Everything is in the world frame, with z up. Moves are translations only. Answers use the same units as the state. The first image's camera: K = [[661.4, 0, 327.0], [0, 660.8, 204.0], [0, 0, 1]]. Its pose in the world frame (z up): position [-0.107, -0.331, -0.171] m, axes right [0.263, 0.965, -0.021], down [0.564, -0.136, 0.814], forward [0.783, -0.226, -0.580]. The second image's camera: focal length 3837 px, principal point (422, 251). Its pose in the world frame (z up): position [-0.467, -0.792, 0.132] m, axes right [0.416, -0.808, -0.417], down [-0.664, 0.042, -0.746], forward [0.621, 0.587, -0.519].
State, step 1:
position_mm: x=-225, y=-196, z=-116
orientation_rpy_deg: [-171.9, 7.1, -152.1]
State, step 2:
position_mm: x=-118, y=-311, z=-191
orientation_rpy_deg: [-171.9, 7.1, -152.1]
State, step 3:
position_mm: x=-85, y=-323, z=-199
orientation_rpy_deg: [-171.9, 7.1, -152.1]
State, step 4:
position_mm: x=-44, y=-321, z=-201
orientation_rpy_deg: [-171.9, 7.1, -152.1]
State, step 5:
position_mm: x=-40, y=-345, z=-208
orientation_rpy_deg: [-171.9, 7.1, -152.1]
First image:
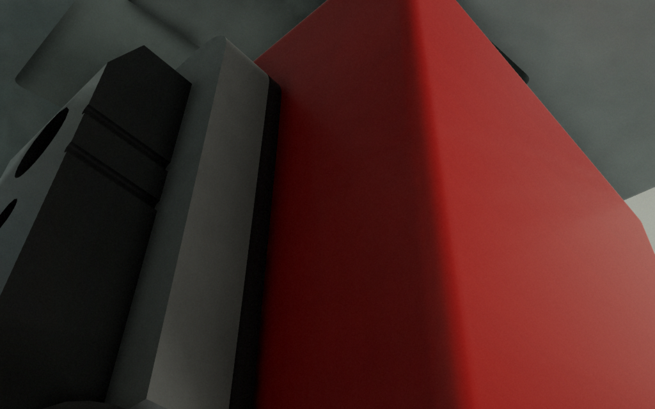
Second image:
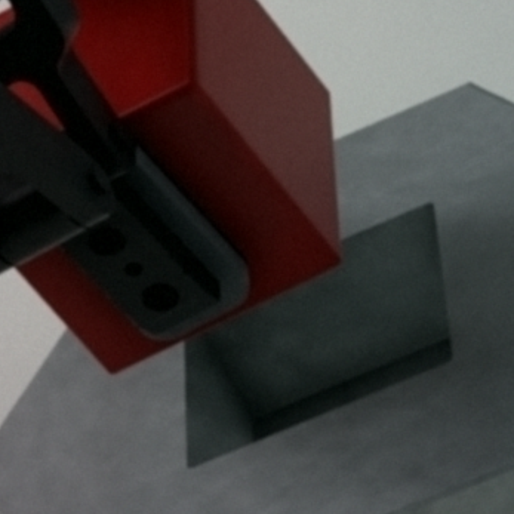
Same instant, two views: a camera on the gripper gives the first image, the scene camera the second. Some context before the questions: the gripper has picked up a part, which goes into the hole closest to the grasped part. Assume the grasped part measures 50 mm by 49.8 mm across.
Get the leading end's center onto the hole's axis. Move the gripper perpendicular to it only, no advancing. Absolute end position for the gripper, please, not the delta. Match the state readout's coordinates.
x=-46, y=-358, z=-208

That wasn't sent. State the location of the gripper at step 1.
x=-225, y=-196, z=-116

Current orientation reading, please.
[-171.9, 7.1, -152.1]
